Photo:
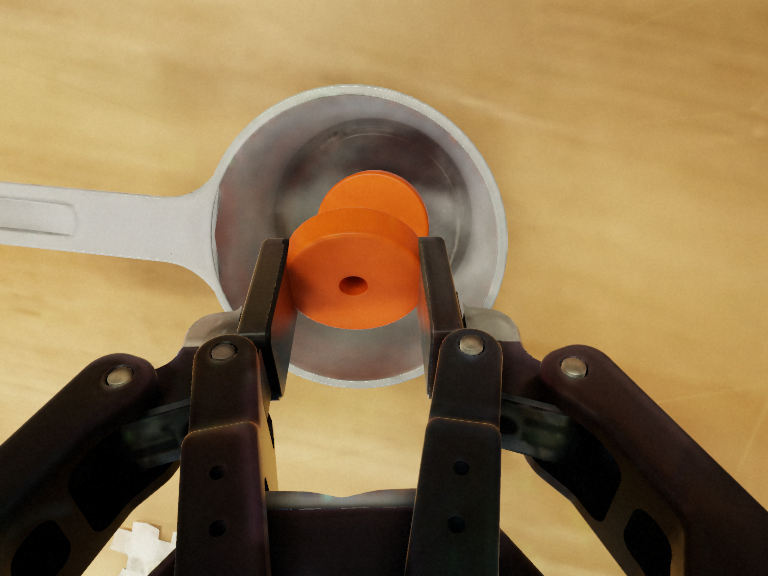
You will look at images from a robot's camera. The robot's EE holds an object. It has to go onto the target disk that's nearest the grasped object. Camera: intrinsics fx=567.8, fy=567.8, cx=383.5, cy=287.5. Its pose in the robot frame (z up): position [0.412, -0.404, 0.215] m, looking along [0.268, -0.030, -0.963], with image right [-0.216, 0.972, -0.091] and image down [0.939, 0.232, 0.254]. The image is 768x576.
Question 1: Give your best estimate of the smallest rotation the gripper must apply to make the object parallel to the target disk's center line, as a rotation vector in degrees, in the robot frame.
[13, -32, 0]
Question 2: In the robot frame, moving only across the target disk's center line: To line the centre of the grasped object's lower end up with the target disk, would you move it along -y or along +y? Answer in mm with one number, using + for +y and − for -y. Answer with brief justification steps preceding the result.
Move right ≈ 0.5 mm, along [-0.22, 0.98, 0.00]
Move down in the image ≈ -2.5 mm, along [0.98, 0.22, 0.00]
y: 0.5 × 0.98 + -2.5 × 0.22 = -0.1 mm
So: -0.1
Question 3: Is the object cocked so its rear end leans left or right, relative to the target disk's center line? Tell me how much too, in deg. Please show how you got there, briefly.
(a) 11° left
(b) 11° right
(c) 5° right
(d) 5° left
Leading end at (355, 258)
10 mm back along its center line: (354, 287)
If it were straight, that would be at (349, 267)
The difference has a component of 3.6 px right
At about 3.94 px/mm, that's 3.6 / 3.94 = 0.9 mm
Its rear end leans asin(0.9 / 10) = 5° that way, so its leading end points left
So: c
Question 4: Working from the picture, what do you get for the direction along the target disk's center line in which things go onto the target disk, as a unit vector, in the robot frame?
[0.00, 0.00, -1.00]
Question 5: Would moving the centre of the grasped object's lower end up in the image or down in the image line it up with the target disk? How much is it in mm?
2.5 mm up
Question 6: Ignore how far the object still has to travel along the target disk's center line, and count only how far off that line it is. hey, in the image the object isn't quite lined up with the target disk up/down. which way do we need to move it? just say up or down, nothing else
up
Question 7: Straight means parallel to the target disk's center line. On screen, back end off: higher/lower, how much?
Lower, 34°
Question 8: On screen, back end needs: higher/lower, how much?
Higher, 34°
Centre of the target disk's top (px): (371, 229)
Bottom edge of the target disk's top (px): (372, 285)
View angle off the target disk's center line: 11°
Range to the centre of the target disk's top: 18.5 cm
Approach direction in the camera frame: [0.09, -0.25, 0.96]
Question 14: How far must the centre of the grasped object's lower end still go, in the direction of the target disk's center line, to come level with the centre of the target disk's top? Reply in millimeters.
Hard to tell when looking along the axis: probably 20 to 40 mm. A side view would settle it.
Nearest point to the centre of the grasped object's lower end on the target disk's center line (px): (357, 249)
